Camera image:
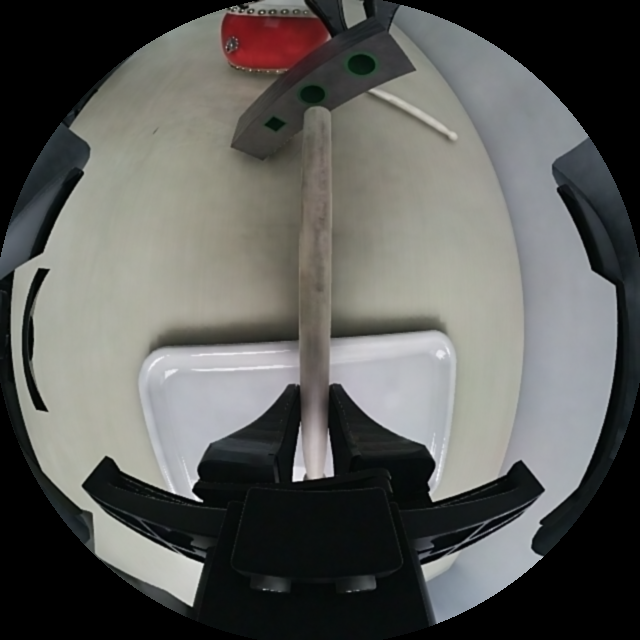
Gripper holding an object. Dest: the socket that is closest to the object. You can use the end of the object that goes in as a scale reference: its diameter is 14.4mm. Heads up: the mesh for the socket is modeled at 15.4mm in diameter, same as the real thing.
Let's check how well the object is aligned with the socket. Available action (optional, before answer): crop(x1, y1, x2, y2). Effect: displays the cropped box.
crop(230, 50, 370, 190)
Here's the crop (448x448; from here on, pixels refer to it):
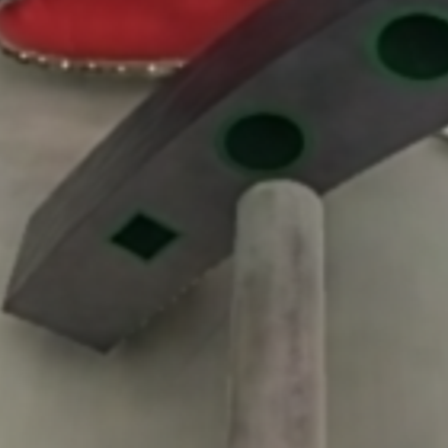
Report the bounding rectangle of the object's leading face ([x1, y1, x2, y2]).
[240, 174, 320, 223]
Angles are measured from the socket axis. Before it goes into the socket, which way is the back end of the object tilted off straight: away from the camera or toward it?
The back end is tilted 10° away from the camera.
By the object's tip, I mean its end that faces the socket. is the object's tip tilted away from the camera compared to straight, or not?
no
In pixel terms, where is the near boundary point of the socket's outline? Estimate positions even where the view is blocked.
(264,113)
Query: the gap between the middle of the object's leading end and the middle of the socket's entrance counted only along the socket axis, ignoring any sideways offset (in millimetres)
25.9 mm
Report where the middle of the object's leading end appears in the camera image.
(280,199)
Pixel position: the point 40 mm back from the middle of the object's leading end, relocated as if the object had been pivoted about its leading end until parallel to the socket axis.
(279,351)
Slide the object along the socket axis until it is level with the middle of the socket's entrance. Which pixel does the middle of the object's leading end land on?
(280,133)
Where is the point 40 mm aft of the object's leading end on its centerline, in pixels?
(276,377)
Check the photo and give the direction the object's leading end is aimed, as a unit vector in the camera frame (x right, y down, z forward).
[0.01, -0.99, -0.15]
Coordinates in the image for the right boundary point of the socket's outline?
(304,143)
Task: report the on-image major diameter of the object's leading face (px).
80 px
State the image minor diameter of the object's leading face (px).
48 px
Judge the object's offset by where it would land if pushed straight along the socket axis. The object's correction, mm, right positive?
-3.0 mm
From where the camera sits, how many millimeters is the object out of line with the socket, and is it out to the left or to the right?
3.0 mm, to the right
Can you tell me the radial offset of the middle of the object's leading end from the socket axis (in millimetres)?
4.0 mm
